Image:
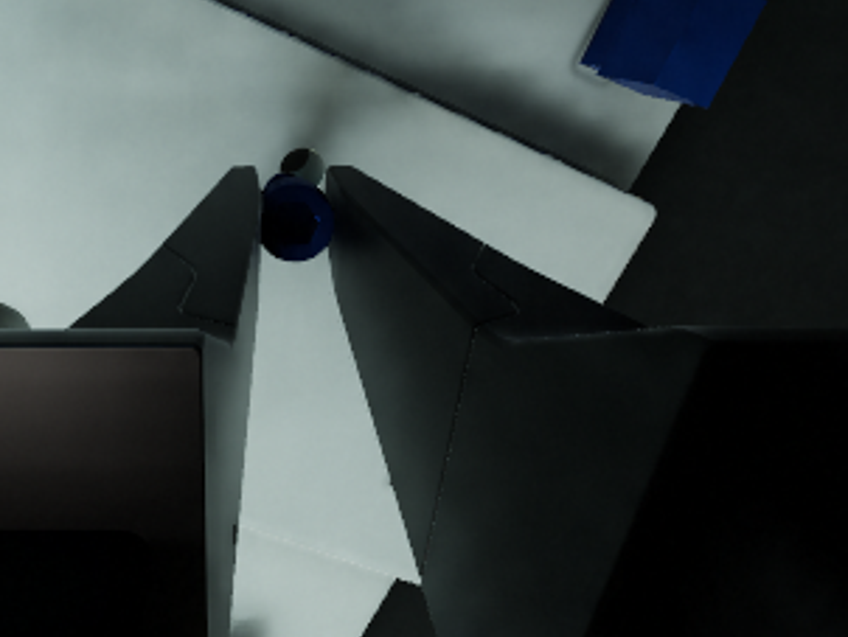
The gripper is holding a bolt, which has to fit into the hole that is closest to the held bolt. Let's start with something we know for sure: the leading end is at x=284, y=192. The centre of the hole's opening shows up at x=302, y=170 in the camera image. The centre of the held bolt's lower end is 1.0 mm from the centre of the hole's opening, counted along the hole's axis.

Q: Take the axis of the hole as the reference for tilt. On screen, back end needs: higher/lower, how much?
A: Lower, 7°
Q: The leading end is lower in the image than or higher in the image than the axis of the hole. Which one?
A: lower
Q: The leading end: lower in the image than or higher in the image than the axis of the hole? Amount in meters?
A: 0.004 m lower
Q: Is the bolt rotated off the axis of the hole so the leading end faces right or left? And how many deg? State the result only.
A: 7° right
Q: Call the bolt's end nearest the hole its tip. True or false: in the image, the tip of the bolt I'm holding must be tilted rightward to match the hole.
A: False
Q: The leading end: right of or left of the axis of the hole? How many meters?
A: 0.004 m left
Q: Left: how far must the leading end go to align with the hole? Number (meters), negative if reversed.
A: -0.004
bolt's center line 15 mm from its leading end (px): x=289, y=207
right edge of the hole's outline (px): x=324, y=169
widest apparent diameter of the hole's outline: 45 px
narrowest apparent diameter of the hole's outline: 42 px
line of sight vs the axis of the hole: 20°
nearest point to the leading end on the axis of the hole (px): x=303, y=171
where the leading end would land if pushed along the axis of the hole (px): x=283, y=191
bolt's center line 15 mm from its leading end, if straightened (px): x=299, y=217
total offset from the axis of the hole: 0.006 m
